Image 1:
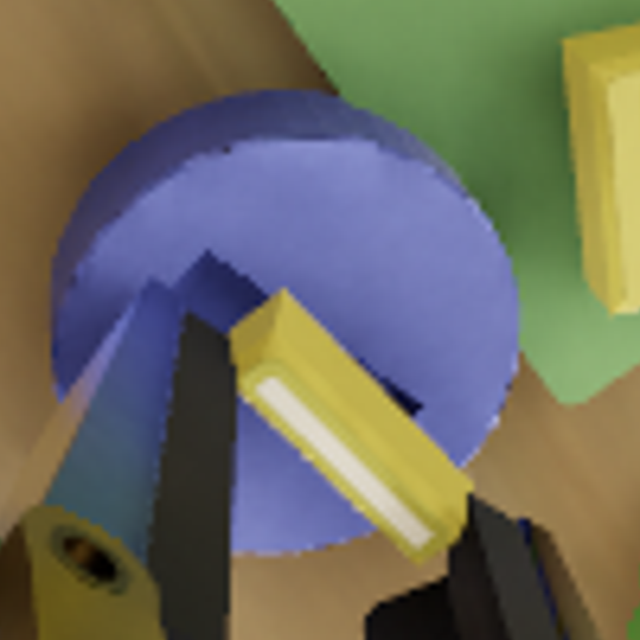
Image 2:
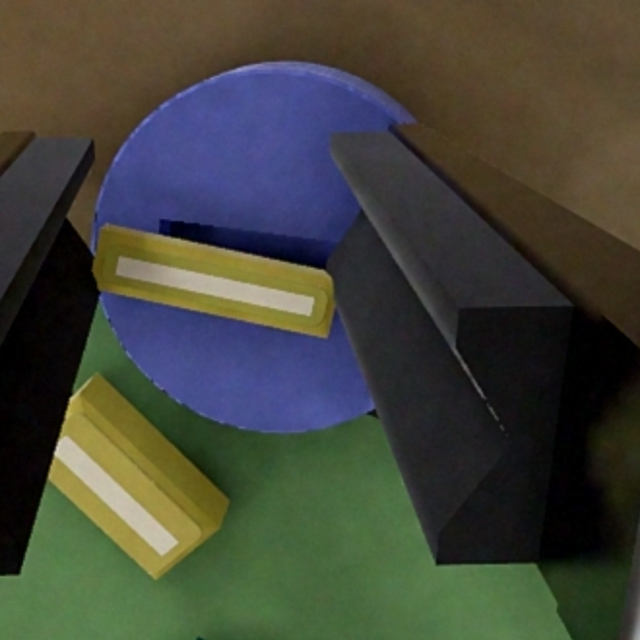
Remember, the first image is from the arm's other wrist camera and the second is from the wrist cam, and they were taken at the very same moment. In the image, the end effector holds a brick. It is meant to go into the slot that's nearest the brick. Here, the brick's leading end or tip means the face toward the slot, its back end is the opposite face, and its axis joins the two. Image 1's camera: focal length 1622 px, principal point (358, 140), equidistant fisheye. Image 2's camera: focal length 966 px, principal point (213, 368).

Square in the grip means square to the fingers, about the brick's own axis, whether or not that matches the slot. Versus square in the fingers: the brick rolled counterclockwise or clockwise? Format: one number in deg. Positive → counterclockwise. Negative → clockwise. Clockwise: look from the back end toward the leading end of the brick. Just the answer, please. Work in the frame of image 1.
-13
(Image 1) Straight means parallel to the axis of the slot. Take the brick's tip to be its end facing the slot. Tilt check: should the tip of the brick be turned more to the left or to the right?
left
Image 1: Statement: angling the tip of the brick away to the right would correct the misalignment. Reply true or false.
false
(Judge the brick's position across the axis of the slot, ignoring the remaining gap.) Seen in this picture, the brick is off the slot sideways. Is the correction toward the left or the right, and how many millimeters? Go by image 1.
Toward the left, 4.4 mm
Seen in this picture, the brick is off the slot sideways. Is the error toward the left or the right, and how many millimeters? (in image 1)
Toward the right, 4.4 mm
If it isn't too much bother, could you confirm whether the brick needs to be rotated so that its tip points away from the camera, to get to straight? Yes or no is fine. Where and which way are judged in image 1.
No
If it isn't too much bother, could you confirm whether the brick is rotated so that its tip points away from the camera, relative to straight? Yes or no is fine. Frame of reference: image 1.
Yes
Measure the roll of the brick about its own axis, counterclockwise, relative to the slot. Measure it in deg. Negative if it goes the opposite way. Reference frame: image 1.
-6
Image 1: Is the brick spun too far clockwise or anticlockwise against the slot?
clockwise
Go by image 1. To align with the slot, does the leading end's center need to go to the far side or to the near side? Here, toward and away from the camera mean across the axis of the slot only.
Near side
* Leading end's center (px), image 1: (354, 408)
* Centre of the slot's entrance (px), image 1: (293, 359)
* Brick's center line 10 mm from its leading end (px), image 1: (348, 455)
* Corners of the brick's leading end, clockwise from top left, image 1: (230, 329), (283, 288), (473, 483), (420, 519)
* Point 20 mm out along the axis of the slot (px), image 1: (326, 451)
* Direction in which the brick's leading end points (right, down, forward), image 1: [0.06, -0.35, 0.93]
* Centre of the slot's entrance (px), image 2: (269, 264)
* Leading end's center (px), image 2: (214, 275)
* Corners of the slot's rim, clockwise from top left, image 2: (159, 218), (390, 249), (380, 310), (155, 278)
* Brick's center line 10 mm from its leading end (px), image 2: (215, 284)
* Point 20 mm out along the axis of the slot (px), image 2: (246, 305)
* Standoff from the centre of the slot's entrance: 5.6 mm
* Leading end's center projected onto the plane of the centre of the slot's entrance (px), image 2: (221, 265)
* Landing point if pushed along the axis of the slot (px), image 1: (344, 384)
